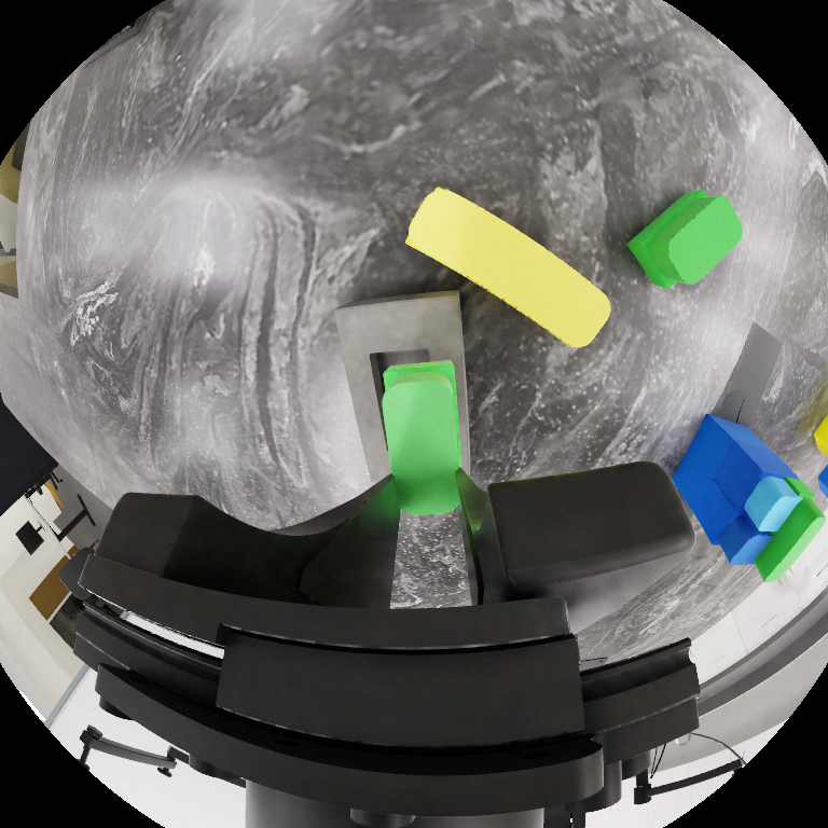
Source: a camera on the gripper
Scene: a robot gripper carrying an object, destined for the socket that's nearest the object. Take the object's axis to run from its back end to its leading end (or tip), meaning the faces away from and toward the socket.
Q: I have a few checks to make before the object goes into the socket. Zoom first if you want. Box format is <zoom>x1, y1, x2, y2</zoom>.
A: <zoom>310, 280, 550, 520</zoom>
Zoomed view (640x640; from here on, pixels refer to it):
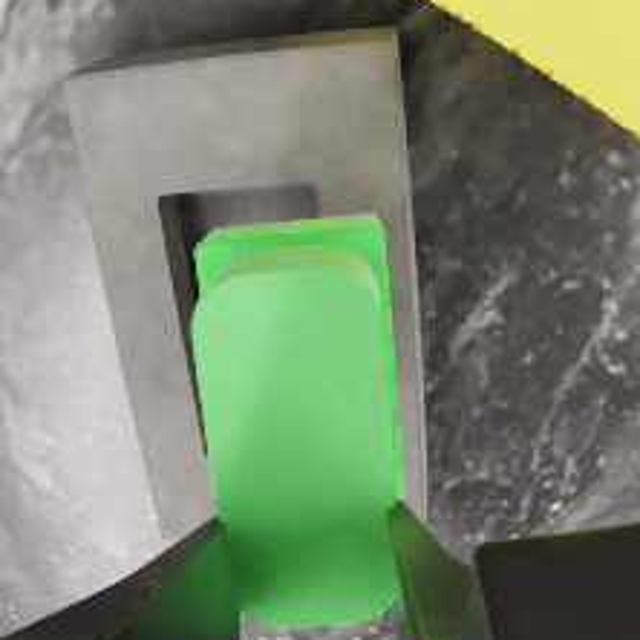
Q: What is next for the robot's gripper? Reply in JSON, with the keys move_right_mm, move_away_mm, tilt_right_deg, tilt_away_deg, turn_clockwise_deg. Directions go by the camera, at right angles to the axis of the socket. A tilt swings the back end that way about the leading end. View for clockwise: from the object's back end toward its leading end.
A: {"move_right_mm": -14.1, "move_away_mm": 6.3, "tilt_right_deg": -1, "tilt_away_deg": 12, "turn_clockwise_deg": 0}
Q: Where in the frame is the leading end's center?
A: [310, 383]
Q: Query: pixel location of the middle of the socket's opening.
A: [255, 332]
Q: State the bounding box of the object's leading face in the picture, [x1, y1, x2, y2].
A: [209, 212, 401, 534]
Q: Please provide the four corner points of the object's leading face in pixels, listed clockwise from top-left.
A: [209, 229], [378, 212], [401, 524], [249, 534]
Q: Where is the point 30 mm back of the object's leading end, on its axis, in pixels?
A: [303, 442]
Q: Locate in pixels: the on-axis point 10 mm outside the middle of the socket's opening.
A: [246, 353]
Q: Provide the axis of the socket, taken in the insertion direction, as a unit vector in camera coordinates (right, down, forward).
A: [0.16, -0.46, 0.87]
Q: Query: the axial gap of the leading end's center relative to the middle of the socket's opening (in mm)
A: 23.9 mm
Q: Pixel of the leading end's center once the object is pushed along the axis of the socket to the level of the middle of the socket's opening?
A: [325, 329]
